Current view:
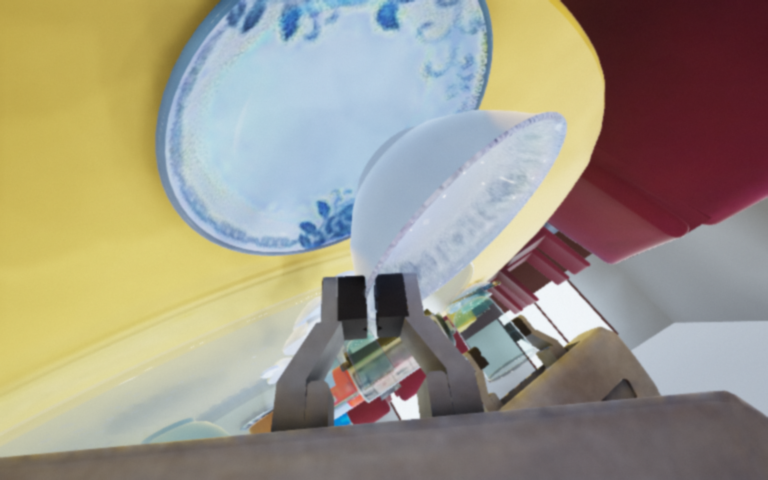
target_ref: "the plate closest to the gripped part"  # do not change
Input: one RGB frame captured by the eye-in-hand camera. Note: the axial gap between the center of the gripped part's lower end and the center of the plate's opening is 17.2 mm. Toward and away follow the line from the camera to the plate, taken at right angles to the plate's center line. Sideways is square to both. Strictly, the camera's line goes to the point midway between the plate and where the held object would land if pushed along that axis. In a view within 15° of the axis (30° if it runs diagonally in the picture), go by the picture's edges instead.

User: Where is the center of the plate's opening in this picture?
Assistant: (356, 153)
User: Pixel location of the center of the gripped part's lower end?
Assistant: (397, 171)
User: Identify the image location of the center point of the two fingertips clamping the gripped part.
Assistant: (369, 279)
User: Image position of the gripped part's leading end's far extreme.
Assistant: (410, 190)
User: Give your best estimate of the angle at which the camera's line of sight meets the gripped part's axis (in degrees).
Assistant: 59.8
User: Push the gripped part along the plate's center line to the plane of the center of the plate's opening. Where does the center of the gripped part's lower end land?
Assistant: (379, 148)
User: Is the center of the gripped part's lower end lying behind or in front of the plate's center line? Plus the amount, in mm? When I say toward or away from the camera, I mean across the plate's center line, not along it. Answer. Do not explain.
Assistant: 9.0 mm behind
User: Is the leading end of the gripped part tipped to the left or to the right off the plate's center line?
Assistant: left
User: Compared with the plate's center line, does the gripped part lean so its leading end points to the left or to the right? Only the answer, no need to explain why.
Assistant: left
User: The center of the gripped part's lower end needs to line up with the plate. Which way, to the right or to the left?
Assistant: left
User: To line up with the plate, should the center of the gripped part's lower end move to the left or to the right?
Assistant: left
